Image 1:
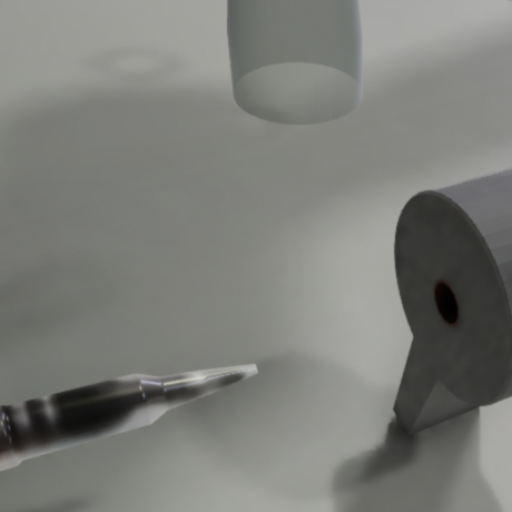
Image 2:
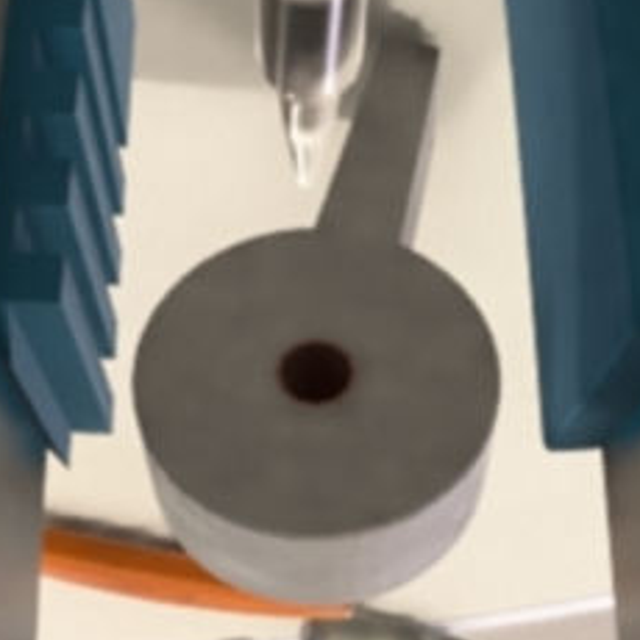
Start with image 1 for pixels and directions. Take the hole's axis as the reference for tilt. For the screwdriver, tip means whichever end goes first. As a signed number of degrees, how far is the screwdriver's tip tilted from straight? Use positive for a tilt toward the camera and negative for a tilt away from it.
-2°
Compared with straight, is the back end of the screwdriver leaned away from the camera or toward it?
Toward the camera
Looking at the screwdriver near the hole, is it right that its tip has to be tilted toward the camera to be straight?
Yes
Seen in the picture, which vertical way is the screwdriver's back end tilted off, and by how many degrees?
Up, 4°
